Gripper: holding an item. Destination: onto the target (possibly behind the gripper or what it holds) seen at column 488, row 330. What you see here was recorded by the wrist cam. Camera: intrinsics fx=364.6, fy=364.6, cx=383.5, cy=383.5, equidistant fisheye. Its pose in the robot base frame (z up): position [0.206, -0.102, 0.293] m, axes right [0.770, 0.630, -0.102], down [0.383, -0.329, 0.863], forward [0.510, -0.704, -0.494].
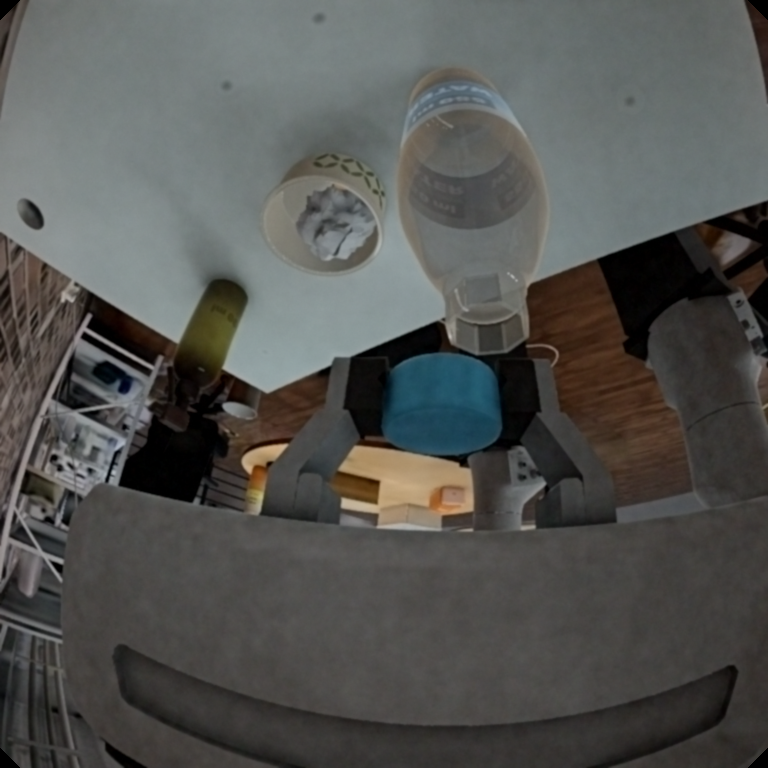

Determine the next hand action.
Shift the item 13.6 mm right and 2.8 mm toward the camera. Then guide it straight on.

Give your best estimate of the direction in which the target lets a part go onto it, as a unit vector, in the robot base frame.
[0.00, 0.00, -1.00]

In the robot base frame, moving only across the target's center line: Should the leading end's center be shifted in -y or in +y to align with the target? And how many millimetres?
12.3 mm +y

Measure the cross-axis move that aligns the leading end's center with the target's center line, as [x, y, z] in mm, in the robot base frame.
[6.4, 12.3, 0.0]

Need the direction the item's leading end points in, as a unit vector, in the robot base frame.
[0.00, -0.05, -1.00]
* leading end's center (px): (441, 385)
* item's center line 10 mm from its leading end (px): (441, 417)
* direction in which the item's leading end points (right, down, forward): [0.08, -0.85, 0.53]
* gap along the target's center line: 16.4 mm
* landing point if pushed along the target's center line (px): (442, 337)
